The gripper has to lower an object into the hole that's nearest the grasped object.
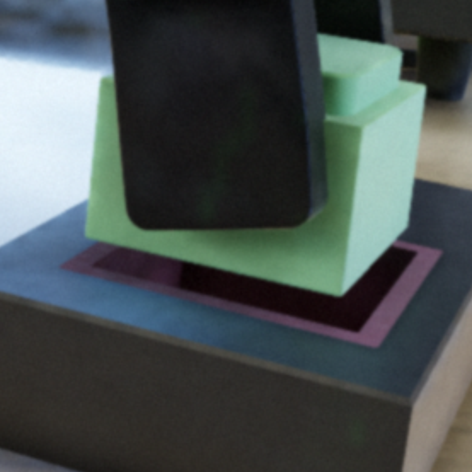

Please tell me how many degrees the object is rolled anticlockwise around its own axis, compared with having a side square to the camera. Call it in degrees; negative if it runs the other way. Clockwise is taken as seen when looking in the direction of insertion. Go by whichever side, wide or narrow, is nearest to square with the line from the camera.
-18
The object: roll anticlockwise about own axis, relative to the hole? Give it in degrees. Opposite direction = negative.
-1
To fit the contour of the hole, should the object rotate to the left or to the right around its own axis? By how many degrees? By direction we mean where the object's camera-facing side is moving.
right, 1 degree
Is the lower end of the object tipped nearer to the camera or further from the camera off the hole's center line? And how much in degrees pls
nearer, 1 degree
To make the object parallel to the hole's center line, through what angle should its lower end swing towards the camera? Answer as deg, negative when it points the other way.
-1
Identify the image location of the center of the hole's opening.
(264, 258)
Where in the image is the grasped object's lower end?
(255, 232)
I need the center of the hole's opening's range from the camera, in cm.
16.9 cm
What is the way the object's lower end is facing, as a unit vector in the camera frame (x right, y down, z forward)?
[-0.12, 0.98, 0.16]
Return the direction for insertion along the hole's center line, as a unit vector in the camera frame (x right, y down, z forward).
[-0.13, 0.98, 0.18]
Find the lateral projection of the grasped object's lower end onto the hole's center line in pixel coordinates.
(267, 236)
